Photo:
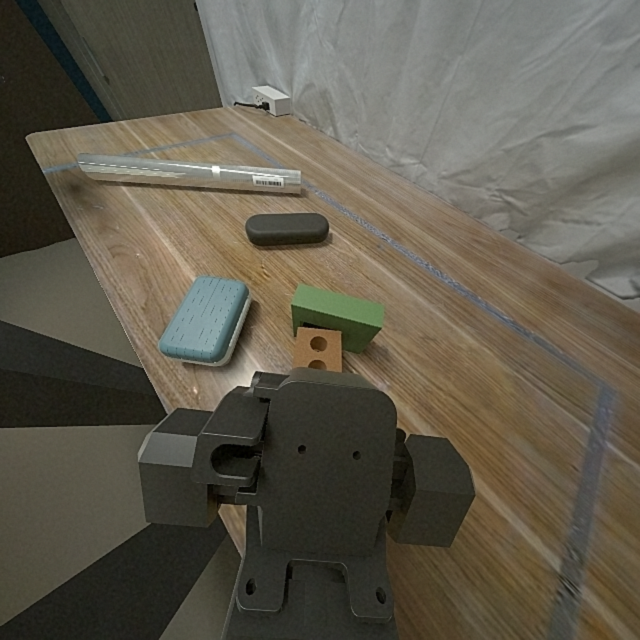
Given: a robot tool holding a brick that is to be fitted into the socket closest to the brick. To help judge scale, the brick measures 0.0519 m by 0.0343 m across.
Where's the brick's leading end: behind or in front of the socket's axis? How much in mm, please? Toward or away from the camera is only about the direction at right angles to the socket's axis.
Can't tell exactly from this view: probably between 14.0 mm in front and 1.0 mm in front. I'd look again from closer, or from another side.
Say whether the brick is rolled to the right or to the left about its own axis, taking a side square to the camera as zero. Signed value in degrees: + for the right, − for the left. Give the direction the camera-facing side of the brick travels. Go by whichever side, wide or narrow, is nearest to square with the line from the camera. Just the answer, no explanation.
4
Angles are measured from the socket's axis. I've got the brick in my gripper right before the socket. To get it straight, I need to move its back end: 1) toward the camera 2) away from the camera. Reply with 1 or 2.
2
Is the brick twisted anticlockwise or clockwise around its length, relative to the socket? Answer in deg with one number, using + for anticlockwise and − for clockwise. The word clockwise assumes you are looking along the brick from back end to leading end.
0
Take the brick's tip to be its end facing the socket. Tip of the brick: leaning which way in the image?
Left
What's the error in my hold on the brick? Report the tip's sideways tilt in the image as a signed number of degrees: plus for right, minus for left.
-10°
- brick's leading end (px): (318, 336)
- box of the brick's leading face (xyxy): [297, 326, 341, 344]
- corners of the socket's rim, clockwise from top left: (299, 320), (342, 331), (337, 342), (300, 332)
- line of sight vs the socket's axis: 65°
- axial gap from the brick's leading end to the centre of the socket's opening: 8.1 mm
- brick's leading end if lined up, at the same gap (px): (318, 337)
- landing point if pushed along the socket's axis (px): (319, 330)
